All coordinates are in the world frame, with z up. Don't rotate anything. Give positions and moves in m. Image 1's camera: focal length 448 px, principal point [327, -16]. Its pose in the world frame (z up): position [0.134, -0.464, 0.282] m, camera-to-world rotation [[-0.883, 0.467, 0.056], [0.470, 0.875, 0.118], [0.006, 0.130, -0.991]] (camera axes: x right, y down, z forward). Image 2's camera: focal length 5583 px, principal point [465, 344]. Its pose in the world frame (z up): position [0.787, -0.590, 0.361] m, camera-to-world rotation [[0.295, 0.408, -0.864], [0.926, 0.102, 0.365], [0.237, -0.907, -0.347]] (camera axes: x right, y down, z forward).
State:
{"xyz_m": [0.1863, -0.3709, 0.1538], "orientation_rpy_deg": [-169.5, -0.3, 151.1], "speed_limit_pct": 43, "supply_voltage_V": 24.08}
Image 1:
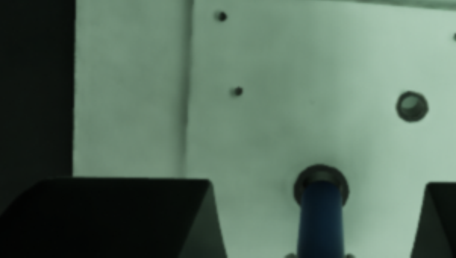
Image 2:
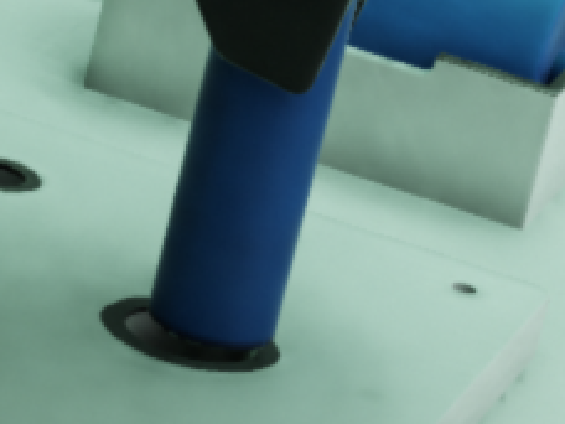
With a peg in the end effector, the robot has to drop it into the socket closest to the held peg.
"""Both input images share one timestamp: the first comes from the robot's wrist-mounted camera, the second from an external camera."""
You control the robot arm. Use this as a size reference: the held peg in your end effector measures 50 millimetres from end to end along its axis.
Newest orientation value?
[-169.5, -0.3, 151.1]
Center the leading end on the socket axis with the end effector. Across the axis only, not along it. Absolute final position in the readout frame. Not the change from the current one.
[0.1855, -0.3727, 0.1538]
